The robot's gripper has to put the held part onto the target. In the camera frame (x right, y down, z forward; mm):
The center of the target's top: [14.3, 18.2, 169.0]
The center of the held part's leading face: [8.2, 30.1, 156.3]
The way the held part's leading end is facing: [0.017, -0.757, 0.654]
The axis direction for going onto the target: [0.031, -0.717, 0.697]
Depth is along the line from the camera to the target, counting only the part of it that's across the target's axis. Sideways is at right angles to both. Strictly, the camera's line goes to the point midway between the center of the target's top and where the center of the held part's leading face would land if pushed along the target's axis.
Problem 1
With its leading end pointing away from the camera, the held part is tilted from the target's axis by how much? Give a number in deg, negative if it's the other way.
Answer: -3
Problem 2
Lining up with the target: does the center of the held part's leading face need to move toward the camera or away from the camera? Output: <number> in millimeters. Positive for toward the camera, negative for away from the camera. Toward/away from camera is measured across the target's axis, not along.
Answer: -1.1
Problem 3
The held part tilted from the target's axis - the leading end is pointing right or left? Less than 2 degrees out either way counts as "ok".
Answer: ok
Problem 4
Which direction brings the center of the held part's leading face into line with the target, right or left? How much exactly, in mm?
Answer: right, 5.5 mm
